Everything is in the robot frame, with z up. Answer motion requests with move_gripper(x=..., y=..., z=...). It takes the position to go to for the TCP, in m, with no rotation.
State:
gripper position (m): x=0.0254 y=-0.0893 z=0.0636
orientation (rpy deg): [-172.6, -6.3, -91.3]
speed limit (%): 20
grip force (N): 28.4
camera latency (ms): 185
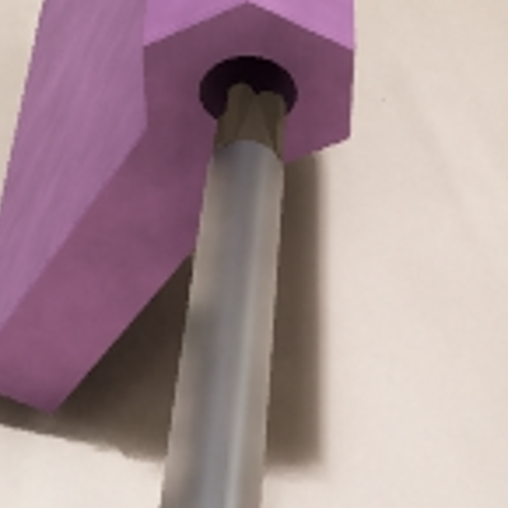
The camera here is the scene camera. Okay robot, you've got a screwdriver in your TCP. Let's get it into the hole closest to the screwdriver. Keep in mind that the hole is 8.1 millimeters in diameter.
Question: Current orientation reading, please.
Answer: [-172.6, -6.3, -91.3]
